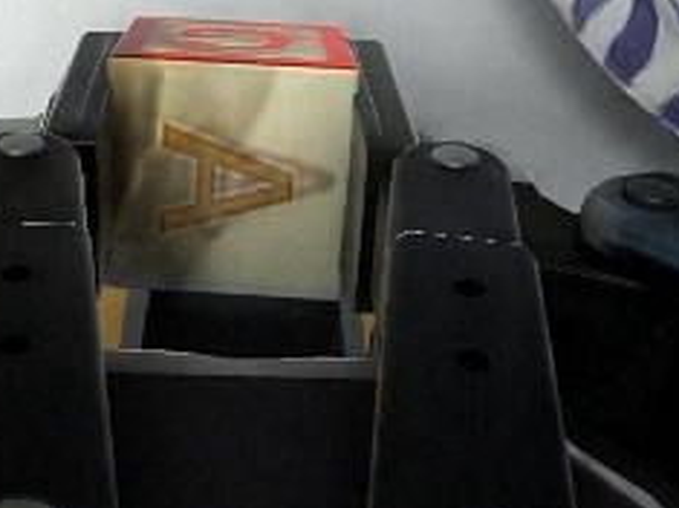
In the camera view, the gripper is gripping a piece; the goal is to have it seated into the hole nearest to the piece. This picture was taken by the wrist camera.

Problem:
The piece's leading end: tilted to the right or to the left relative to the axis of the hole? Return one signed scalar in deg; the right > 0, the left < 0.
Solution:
1

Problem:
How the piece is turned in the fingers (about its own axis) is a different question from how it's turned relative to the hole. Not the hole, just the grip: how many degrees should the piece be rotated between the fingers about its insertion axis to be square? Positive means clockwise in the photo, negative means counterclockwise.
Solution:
-2°

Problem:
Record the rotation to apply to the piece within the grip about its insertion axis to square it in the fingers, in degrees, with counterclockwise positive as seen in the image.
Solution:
+2°

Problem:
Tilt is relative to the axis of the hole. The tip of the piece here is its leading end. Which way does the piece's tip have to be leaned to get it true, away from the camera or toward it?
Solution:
Away

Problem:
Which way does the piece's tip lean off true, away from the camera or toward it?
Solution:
Toward

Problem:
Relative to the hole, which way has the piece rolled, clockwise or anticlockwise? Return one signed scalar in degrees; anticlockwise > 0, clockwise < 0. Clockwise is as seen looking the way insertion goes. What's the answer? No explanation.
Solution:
-1

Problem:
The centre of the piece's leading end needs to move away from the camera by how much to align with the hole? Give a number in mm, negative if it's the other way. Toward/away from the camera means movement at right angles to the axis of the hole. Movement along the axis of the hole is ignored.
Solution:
2.3

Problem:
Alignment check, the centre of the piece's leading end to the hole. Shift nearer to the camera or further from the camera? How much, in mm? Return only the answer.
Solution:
Further, 2.3 mm

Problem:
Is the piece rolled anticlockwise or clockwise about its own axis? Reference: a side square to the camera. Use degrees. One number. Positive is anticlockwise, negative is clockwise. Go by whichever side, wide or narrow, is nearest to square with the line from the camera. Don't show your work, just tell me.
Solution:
-1

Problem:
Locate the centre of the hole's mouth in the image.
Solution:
(243, 355)

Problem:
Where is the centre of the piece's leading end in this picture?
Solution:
(223, 252)

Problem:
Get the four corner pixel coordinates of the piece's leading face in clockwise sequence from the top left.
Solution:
(128, 210), (326, 222), (340, 303), (101, 288)

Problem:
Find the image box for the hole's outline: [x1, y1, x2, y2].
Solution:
[131, 284, 353, 437]

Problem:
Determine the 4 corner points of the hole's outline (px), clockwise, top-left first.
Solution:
(149, 284), (339, 297), (353, 437), (131, 422)

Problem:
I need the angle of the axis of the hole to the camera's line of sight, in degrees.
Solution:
48°

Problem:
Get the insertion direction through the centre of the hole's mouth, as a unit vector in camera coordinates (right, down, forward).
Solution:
[-0.04, 0.85, 0.53]

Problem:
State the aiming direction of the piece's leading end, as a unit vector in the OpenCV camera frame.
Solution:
[-0.04, 0.96, 0.29]

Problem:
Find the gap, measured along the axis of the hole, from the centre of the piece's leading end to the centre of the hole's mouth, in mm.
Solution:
20.7 mm

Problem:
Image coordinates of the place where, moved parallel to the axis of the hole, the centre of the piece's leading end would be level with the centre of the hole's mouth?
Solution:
(215, 362)
